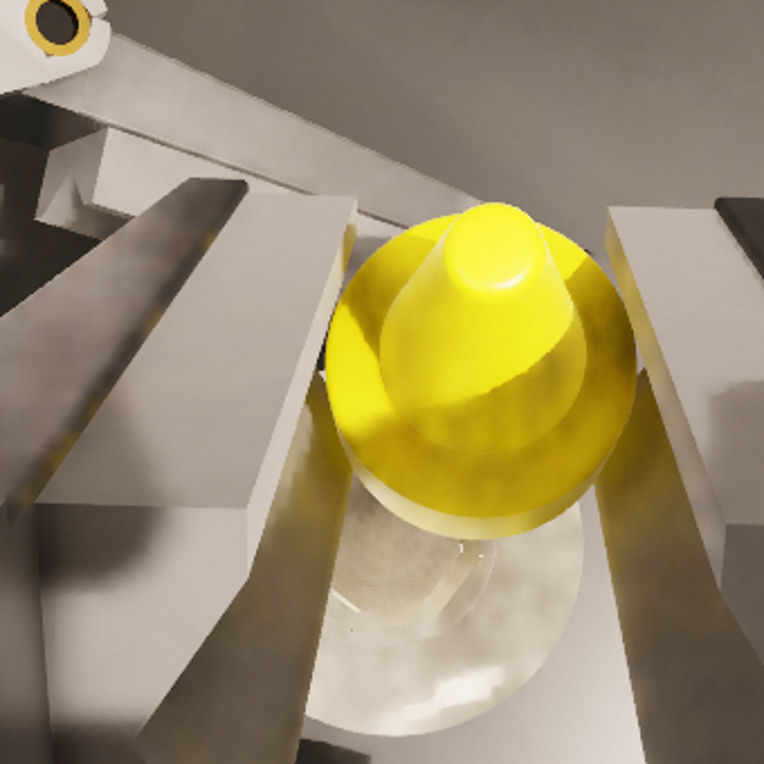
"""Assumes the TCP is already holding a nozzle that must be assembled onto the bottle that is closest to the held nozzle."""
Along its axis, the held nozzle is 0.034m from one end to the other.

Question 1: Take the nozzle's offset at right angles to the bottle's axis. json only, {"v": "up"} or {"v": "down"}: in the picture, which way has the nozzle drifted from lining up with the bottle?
{"v": "up"}

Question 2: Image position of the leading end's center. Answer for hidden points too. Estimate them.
(477, 400)

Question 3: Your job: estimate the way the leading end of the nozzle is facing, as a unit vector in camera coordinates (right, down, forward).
[-0.04, 0.12, 0.99]

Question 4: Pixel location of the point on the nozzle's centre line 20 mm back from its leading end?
(486, 323)

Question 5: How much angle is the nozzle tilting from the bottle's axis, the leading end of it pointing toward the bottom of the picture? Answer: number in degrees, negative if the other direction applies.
7

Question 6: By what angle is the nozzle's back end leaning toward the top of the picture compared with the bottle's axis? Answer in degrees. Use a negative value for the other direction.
7

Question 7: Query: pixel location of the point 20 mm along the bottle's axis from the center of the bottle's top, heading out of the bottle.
(366, 516)

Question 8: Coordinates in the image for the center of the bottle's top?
(378, 528)

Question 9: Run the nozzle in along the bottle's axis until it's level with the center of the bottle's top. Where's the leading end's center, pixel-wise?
(476, 408)

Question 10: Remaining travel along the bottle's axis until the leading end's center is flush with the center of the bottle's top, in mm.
Can't tell exactly when looking along the axis: roughly 0 to 10 mm. A look from the side would settle it.

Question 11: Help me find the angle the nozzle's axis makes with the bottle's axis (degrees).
7
